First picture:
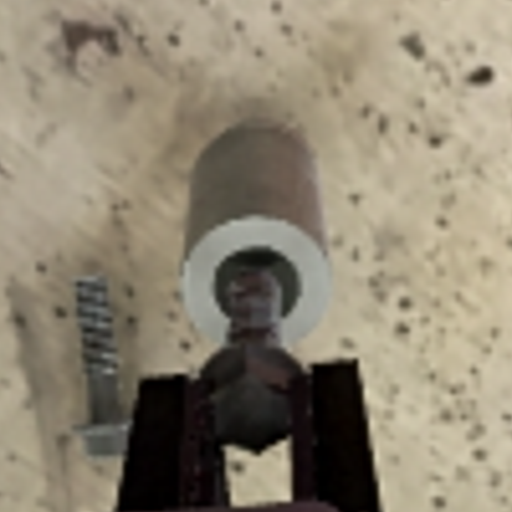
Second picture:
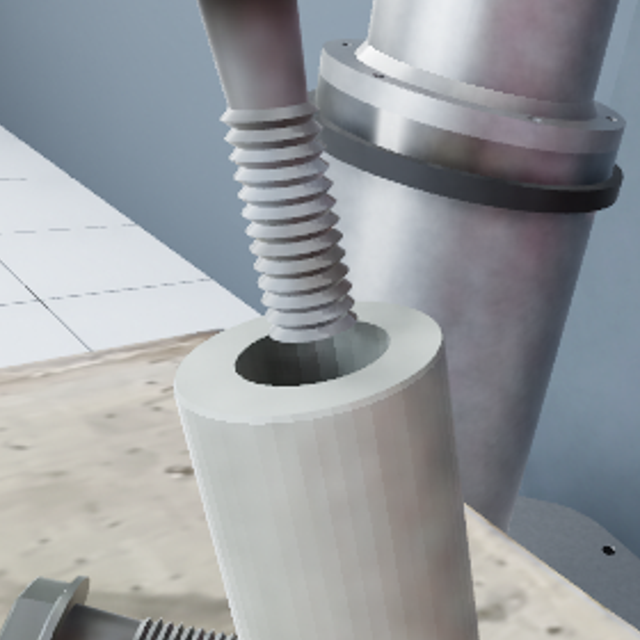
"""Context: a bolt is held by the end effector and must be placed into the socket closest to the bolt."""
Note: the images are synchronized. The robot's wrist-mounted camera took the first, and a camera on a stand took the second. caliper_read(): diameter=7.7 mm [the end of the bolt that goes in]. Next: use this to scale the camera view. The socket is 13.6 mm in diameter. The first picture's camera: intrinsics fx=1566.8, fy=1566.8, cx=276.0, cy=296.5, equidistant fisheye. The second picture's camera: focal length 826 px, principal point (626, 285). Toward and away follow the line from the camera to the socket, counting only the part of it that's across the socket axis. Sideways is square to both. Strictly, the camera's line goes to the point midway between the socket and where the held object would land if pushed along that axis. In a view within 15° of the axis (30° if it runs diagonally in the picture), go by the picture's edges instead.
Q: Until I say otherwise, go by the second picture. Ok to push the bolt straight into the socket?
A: Yes. It's lined up and straight, so push it straight in.

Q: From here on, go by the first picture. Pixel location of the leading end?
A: (254, 292)

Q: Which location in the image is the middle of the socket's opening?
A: (256, 287)

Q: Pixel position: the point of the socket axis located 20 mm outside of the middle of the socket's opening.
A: (257, 345)

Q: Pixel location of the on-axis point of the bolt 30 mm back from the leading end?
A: (252, 390)

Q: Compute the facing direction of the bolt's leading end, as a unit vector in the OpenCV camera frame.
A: [0.00, -0.45, 0.90]

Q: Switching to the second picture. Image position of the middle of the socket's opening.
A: (314, 350)

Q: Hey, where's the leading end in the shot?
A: (314, 324)

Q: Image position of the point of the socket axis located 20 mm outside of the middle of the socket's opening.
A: (274, 135)

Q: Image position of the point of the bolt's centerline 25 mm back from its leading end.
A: (256, 41)

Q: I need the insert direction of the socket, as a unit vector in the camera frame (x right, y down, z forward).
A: [0.02, 0.93, 0.38]

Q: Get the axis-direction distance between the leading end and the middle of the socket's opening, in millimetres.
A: 2.5 mm

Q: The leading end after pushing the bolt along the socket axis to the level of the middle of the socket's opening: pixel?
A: (318, 349)

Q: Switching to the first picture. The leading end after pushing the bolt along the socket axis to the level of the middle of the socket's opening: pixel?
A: (254, 285)

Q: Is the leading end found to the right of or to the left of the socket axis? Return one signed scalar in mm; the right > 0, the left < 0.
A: -0.2

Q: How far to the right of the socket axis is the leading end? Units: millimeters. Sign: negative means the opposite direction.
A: -0.2
